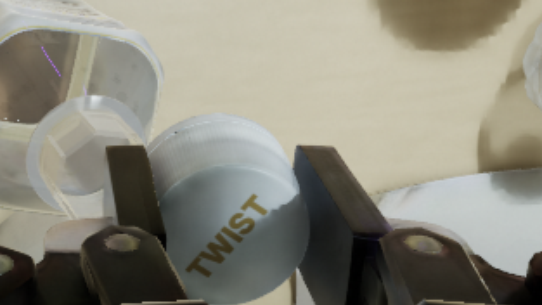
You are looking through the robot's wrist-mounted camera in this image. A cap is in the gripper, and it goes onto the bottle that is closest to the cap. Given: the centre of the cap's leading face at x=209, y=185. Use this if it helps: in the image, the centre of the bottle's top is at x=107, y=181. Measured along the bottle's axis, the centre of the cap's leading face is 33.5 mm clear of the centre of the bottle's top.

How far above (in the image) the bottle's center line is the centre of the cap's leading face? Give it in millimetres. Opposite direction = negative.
10.0

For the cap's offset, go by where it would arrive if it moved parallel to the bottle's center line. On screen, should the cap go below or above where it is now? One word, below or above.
below

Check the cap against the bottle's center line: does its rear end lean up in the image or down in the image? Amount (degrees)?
Down, 6 degrees

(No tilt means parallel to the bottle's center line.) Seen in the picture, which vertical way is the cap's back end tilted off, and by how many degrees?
Down, 6°

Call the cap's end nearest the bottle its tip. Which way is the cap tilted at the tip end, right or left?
Right

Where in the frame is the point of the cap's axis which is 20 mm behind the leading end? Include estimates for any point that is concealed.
x=227, y=233

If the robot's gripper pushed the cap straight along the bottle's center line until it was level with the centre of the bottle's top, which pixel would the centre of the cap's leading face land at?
x=157, y=138
